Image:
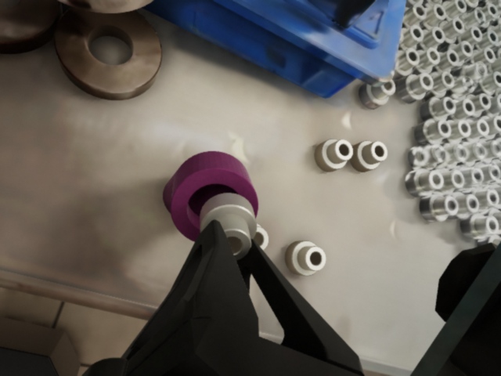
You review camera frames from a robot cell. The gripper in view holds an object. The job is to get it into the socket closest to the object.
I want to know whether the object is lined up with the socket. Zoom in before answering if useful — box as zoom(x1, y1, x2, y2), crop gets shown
zoom(170, 150, 290, 270)
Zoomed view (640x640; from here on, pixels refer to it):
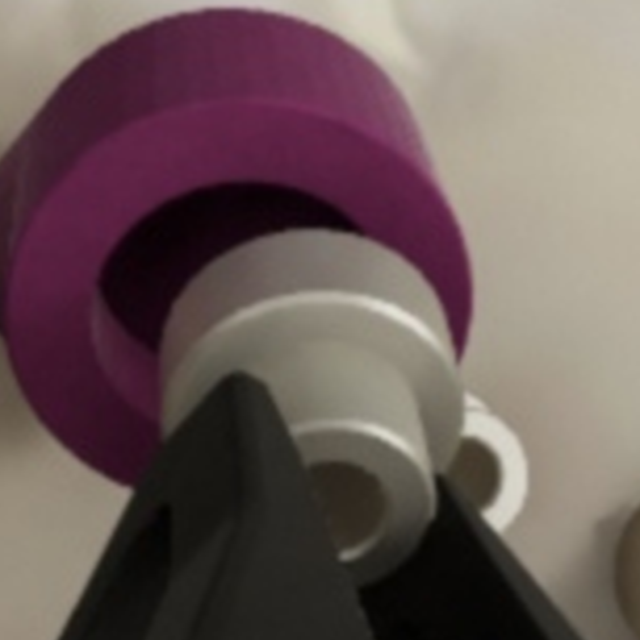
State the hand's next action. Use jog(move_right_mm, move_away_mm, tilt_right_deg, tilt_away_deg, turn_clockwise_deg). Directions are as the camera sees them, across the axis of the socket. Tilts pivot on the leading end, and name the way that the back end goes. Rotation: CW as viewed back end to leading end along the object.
jog(-5.8, 0.4, 1, -3, 0)
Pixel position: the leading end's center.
(305, 354)
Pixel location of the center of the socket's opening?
(243, 316)
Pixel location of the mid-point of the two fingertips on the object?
(307, 466)
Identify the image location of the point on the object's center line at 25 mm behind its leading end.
(326, 506)
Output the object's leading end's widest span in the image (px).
288 px
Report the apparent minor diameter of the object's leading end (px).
238 px
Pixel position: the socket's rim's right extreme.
(390, 292)
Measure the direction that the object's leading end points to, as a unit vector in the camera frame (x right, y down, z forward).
[-0.14, -0.48, 0.87]
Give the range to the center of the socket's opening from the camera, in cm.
19.3 cm
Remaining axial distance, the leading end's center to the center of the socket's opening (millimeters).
10.7 mm
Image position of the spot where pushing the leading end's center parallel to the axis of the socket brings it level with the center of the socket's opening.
(296, 304)
